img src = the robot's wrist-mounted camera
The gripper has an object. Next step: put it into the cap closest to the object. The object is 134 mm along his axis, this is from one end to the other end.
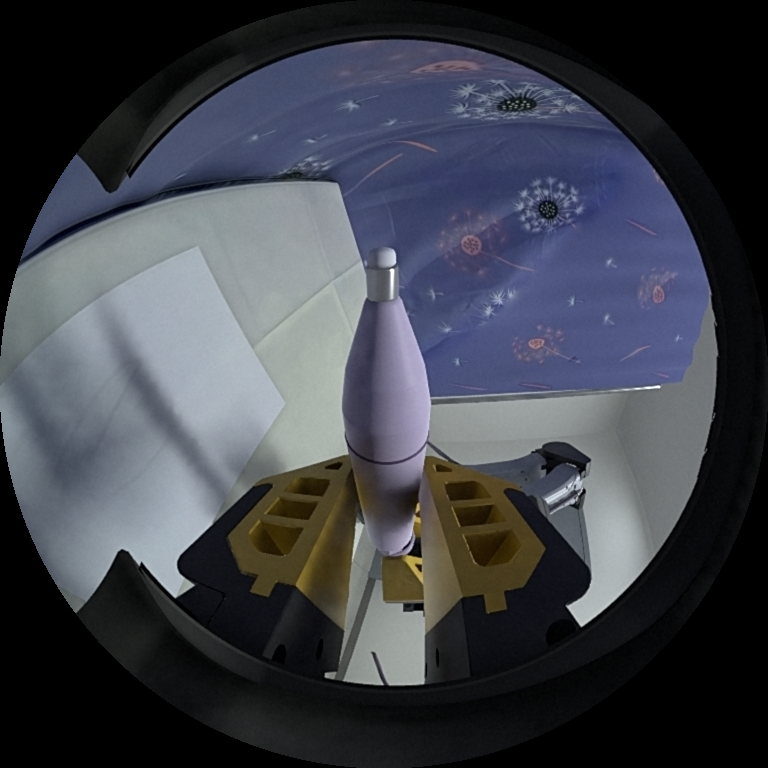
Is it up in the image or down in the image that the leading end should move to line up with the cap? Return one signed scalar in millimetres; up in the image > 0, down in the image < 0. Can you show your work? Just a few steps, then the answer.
Leading end at (390, 540), cap at (395, 536)
Gap along the axis ≈ 3.8 mm
Pushed straight in, it lands at (390, 541)
Its miss has a component of 5.5 px down in the image
Scale that way ≈ 1.69 px/mm
Offset = 5.5 / 1.69 = 3.3 mm
Answer: +3.3

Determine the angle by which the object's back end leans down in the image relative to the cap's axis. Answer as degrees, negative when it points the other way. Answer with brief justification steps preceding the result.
Leading end at (390, 540)
50 mm back along its center line: (388, 499)
If it were straight, that would be at (388, 509)
The difference has a component of 10.2 px up in the image
At about 2.44 px/mm, that's 10.2 / 2.44 = 4.2 mm
Its back end leans asin(4.2 / 50) = 5° that way, so its leading end points down in the image
Answer: -5

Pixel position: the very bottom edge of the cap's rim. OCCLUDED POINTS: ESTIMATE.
(395, 552)

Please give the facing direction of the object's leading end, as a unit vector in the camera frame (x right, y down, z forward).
[0.03, 0.79, 0.61]

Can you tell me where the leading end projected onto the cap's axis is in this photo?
(395, 534)
